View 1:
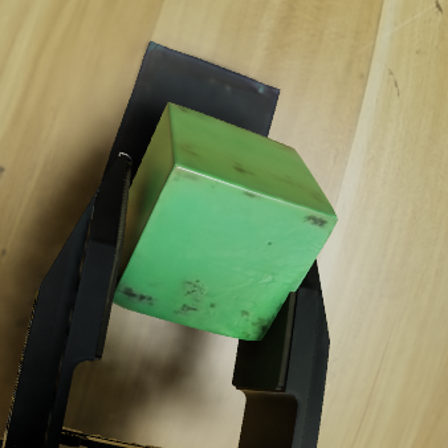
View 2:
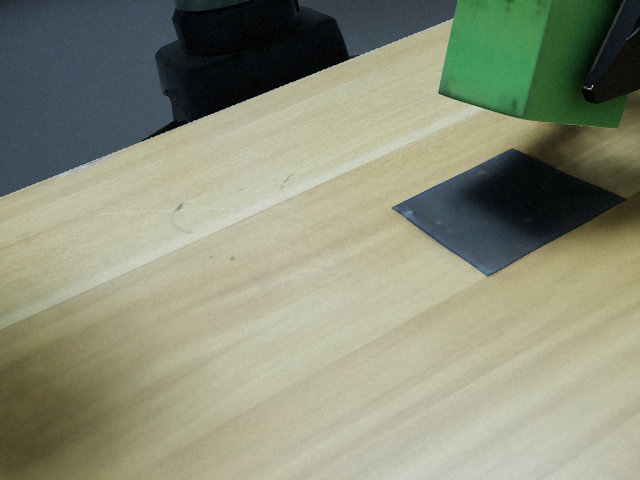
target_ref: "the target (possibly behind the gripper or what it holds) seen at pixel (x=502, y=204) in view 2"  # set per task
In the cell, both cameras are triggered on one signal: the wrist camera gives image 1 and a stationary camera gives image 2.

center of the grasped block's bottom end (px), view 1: (205, 185)
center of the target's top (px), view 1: (192, 139)
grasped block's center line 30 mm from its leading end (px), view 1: (218, 243)
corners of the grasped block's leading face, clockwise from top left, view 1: (168, 99), (296, 147), (237, 257), (115, 219)
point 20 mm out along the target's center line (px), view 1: (203, 135)
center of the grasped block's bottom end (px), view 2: (524, 112)
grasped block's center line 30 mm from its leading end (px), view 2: (550, 11)
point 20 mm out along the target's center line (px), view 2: (500, 148)
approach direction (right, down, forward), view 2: [0.18, 0.81, 0.56]
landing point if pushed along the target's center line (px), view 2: (526, 182)
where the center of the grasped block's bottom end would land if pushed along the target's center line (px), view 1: (191, 182)
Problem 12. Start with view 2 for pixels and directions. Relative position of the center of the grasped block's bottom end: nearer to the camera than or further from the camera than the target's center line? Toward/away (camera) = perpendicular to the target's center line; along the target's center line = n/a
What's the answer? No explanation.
further
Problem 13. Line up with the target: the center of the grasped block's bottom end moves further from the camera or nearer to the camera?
nearer
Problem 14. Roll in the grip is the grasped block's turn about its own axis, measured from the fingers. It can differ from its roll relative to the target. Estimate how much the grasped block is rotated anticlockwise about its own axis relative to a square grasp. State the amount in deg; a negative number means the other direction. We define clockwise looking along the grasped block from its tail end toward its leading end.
-3
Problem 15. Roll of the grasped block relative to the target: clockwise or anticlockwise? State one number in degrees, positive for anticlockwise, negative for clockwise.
-3
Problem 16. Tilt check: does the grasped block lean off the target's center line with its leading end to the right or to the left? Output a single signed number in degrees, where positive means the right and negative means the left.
-15
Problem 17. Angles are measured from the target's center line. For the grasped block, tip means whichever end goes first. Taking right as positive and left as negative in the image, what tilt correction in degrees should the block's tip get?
15°
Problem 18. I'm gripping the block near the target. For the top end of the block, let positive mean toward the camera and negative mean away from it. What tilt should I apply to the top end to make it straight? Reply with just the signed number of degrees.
21
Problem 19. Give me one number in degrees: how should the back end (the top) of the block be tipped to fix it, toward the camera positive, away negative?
+21°
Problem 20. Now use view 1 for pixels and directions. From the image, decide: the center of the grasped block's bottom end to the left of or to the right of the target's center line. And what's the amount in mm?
left, 0.4 mm
